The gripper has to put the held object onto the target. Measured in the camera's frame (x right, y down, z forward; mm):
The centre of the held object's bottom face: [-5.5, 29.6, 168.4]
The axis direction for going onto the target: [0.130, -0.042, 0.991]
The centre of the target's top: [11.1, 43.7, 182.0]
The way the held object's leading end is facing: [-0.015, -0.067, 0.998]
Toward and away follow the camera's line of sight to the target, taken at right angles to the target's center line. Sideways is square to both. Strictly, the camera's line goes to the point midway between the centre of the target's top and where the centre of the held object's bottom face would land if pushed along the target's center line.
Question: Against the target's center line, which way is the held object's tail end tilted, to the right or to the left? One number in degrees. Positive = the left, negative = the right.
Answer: -8.2
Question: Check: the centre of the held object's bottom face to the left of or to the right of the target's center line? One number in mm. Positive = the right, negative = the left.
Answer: -20
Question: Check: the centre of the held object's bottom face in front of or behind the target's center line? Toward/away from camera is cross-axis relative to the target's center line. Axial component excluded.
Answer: In front
